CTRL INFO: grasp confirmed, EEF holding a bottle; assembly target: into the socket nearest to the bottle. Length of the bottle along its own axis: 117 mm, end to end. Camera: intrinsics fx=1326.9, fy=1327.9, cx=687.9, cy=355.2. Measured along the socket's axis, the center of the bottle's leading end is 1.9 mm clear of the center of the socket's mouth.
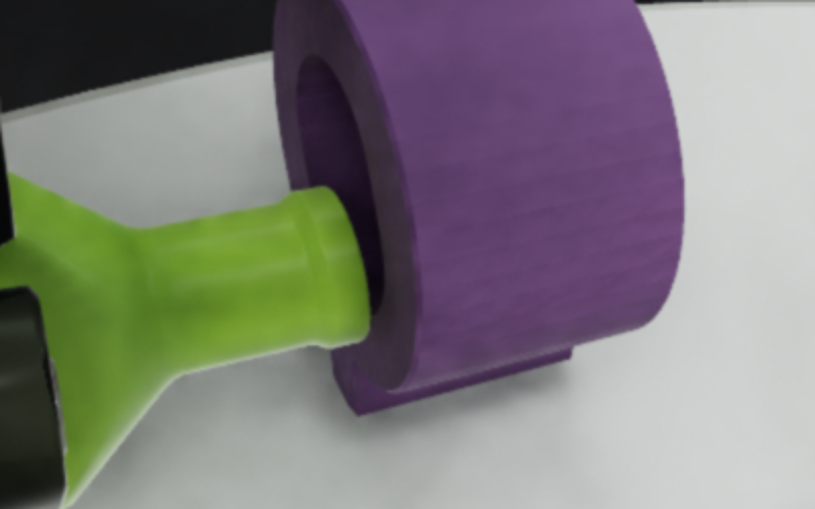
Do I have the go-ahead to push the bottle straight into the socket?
No. Shift the bottle 9.9 mm up in the image. Then slide it straight in.

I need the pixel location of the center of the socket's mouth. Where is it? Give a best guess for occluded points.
[338, 188]

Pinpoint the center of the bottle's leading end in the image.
[344, 263]

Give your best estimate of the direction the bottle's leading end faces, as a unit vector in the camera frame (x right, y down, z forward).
[0.86, -0.24, 0.44]

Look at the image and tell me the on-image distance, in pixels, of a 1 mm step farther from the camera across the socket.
1.9

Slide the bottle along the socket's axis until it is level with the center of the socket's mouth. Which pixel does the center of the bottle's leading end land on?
[358, 260]

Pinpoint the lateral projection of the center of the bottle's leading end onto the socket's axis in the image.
[324, 190]
